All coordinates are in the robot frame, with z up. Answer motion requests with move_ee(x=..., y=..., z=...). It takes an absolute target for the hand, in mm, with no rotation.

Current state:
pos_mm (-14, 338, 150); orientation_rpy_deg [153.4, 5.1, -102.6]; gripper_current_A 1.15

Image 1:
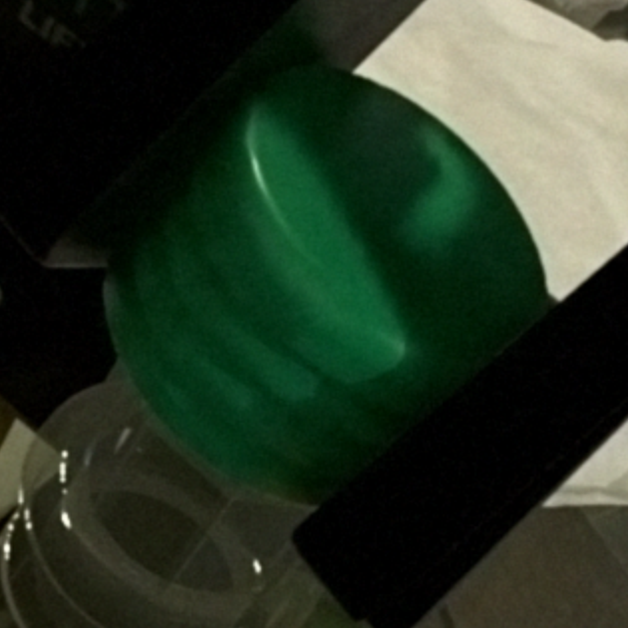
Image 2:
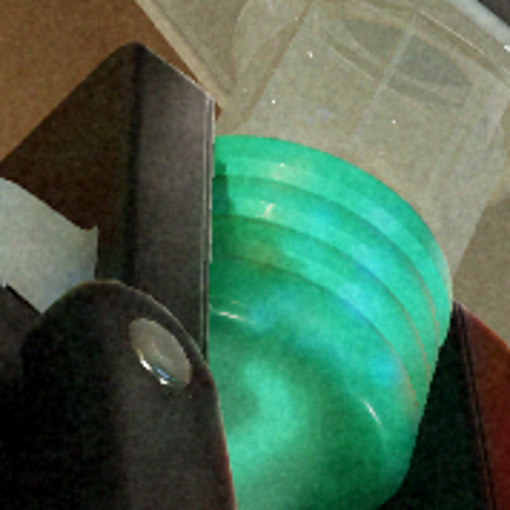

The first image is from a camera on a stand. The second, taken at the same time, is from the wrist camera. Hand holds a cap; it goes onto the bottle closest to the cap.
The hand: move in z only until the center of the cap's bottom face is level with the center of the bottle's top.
move_ee(x=-14, y=338, z=146)
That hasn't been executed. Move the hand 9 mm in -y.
move_ee(x=-14, y=329, z=150)
